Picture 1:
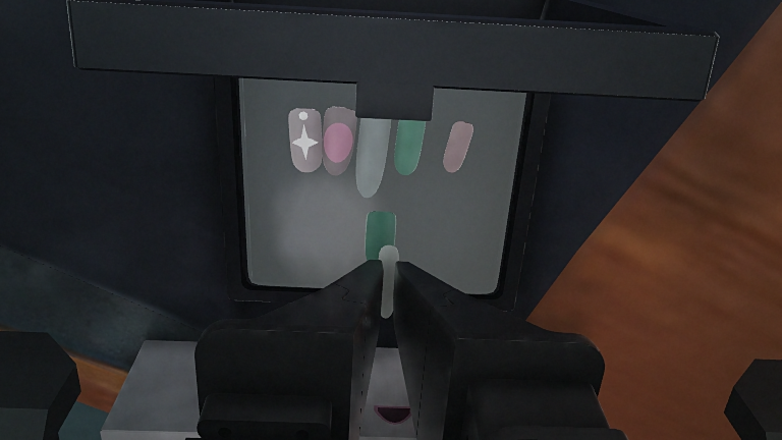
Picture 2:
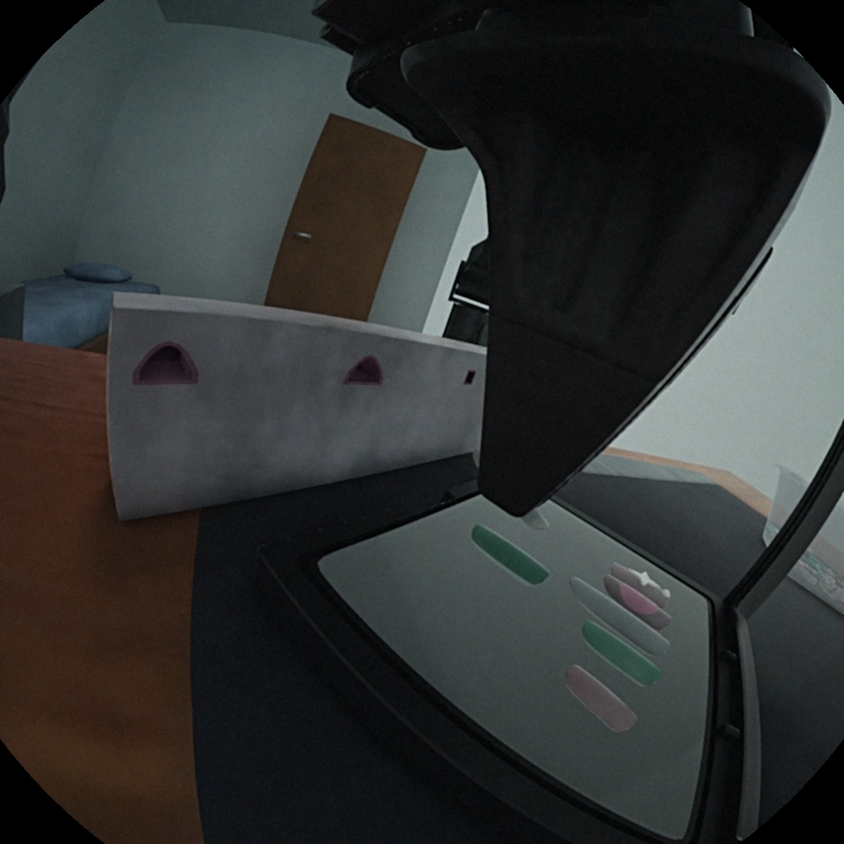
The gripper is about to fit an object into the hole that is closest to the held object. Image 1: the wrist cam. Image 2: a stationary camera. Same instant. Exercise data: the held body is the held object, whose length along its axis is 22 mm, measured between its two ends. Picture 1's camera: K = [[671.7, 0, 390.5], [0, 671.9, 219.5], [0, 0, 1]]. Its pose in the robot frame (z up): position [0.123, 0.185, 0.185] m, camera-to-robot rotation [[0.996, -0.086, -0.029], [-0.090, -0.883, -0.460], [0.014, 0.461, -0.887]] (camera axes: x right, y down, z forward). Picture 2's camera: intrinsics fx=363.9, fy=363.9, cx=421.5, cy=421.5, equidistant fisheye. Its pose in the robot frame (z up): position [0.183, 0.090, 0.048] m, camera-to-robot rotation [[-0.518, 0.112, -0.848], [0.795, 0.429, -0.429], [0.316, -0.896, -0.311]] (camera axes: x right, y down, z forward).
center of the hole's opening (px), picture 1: (394, 415)
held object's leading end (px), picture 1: (385, 317)
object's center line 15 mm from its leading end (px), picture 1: (388, 268)
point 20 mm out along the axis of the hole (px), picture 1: (398, 364)
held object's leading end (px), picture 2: (474, 450)
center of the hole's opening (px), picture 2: (367, 370)
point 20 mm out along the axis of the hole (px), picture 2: (424, 403)
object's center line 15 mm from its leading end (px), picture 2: (523, 502)
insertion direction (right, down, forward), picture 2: [-0.71, -0.44, 0.55]
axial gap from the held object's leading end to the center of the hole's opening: 33 mm
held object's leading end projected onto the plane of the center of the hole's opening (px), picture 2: (374, 388)
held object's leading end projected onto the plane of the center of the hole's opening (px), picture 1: (379, 403)

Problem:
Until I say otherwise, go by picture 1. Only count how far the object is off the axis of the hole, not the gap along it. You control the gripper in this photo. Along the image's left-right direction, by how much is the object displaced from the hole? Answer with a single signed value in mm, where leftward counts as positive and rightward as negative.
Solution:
+5 mm

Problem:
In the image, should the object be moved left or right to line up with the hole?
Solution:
Right

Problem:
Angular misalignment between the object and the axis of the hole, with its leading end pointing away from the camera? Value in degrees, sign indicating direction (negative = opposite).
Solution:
-16

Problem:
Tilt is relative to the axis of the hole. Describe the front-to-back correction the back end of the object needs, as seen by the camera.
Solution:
Leaning toward the camera

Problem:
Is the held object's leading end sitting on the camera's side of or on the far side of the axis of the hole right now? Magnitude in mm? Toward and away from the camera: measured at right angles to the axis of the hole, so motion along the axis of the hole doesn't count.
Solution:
5 mm to the far side

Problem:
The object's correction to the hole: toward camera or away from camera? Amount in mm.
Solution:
Toward camera, 5 mm.

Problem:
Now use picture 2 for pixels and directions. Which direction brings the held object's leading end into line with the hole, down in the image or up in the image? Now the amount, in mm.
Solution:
3 mm up

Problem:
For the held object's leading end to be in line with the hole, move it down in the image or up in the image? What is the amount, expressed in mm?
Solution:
3 mm up

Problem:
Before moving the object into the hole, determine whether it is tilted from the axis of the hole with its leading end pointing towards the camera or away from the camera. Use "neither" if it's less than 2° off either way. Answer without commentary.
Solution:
towards

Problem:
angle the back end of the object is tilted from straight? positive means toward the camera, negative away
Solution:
-5°
